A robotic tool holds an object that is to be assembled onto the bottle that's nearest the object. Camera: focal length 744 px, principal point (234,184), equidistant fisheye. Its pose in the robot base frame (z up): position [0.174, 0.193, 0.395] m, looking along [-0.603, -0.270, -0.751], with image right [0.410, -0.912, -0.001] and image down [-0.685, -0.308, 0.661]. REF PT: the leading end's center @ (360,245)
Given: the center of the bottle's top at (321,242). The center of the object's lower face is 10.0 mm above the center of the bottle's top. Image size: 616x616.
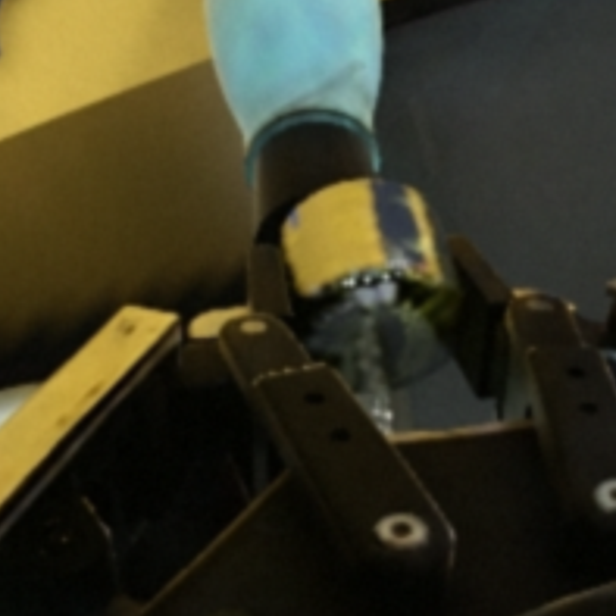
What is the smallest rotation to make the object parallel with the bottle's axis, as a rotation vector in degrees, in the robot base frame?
[2, -4, 0]
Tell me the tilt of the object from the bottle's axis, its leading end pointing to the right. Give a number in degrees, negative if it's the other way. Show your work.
Leading end at (360,245)
30 mm back along its center line: (378,342)
If it were straight, that would be at (376,349)
The difference has a component of 2.8 px to the right
At about 4.87 px/mm, that's 2.8 / 4.87 = 0.6 mm
Its back end leans asin(0.6 / 30) = 1° that way, so its leading end points to the left
Answer: -1
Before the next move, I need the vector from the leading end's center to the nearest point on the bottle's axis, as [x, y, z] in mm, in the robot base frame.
[-11.6, 3.0, 0.0]
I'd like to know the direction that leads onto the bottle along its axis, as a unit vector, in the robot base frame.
[0.00, 0.00, -1.00]
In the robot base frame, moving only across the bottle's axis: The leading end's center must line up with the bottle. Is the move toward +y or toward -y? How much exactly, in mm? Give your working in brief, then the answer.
Move to the right ≈ -9.2 mm, along [0.58, -0.82, 0.00]
Move further from the camera ≈ 7.7 mm, along [-0.82, -0.58, 0.00]
y: -9.2 × -0.82 + 7.7 × -0.58 = 3.1 mm
Answer: +y, 3.1 mm
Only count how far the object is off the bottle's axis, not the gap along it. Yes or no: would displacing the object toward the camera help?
No
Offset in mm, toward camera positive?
7.7 mm
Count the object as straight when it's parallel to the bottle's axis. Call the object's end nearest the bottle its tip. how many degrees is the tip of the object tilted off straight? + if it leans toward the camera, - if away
-4°
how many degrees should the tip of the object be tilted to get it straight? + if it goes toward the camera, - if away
+4°
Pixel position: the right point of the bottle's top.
(388,232)
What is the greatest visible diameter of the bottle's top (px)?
134 px
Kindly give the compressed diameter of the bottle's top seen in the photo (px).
92 px
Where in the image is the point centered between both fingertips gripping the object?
(358,277)
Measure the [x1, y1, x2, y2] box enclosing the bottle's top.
[253, 193, 387, 286]
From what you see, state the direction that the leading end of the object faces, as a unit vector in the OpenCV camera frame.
[0.00, -0.60, 0.80]
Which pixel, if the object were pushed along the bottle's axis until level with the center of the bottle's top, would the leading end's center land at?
(355,215)
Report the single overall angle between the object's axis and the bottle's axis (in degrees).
4 degrees
